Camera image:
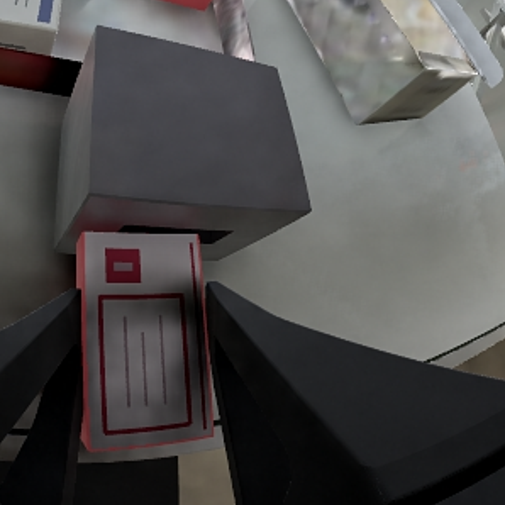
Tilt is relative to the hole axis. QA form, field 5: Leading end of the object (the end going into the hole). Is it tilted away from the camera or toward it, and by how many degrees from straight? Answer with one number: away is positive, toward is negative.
-2.4°

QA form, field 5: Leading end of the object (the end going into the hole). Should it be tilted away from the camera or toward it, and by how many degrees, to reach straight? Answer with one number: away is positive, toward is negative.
2.4°

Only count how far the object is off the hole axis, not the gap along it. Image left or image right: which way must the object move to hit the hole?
Image right

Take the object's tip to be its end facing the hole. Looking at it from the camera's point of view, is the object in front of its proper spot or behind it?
front
